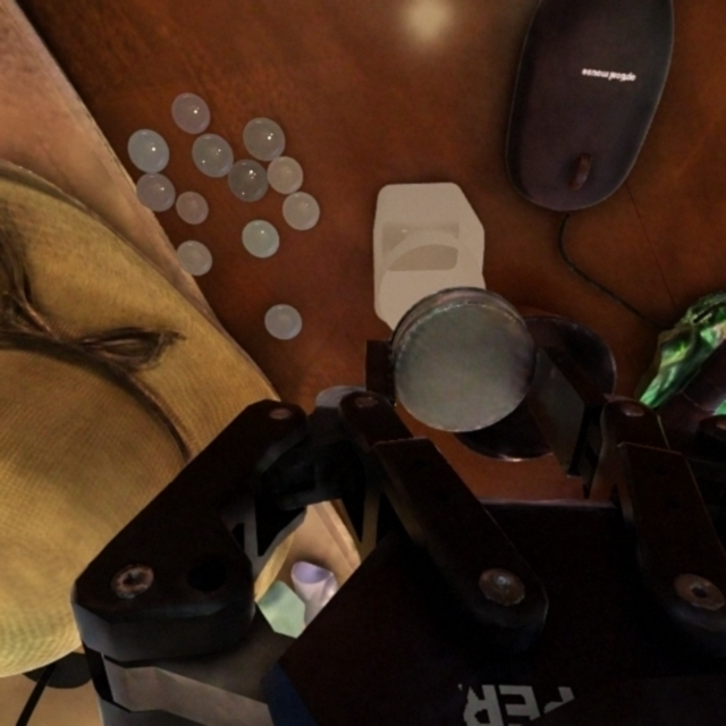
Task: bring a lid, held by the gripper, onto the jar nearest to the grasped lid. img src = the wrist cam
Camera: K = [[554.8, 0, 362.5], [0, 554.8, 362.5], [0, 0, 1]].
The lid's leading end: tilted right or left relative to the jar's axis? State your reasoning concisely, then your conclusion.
Leading end at [457, 354]
10 mm back along its center line: [463, 368]
If it were straight, that would be at [461, 370]
The difference has a component of 2.2 px right
At about 3.46 px/mm, that's 2.2 / 3.46 = 0.6 mm
Its rear end leans asin(0.6 / 10) = 3° that way, so its leading end points left
Answer: left
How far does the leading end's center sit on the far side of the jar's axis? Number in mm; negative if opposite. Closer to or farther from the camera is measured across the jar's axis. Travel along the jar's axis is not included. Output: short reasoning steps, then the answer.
Leading end at [457, 354], jar at [431, 296]
Gap along the axis ≈ 31.7 mm
Pushed straight on, it lands at [447, 313]
Its miss has a component of 19.4 px away from the camera
Scale that way ≈ 2.58 px/mm
Offset = 19.4 / 2.58 = 7.5 mm
Answer: 7.5
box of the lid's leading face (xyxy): [387, 285, 528, 415]
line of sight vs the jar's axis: 23°
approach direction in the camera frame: [0.04, -0.48, 0.88]
